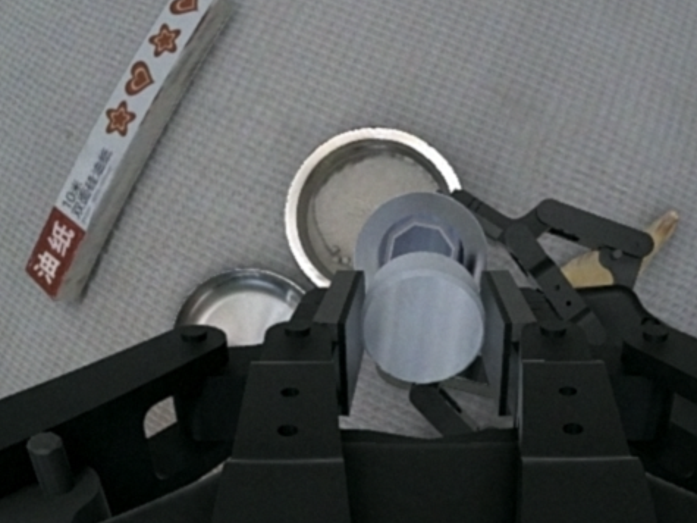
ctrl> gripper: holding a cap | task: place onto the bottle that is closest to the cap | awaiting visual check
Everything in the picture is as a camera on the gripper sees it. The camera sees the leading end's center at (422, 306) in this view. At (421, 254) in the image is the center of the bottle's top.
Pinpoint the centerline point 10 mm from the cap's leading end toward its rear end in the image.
(422, 320)
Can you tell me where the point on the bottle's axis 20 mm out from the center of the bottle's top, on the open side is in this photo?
(422, 252)
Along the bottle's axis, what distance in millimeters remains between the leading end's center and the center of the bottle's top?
Can't tell exactly when looking along the axis: roughly 33 to 53 mm. A look from the side would settle it.
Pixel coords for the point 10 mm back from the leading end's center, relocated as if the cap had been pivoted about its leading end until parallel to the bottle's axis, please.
(423, 308)
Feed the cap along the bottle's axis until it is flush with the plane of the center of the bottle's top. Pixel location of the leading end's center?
(421, 299)
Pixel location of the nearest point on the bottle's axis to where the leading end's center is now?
(422, 250)
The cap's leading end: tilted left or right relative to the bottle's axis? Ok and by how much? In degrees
0°
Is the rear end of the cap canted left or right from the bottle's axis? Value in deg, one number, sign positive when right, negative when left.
0
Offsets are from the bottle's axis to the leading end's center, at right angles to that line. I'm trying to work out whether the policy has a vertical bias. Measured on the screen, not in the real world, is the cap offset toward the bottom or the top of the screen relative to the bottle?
Bottom
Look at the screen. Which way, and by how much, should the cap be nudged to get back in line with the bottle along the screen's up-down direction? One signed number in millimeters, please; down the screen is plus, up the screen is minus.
-15.3 mm
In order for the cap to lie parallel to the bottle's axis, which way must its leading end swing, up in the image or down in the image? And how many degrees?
down, 18°
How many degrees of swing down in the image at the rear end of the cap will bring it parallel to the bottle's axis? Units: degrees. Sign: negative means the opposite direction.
-18
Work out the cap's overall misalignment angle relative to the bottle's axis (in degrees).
18°
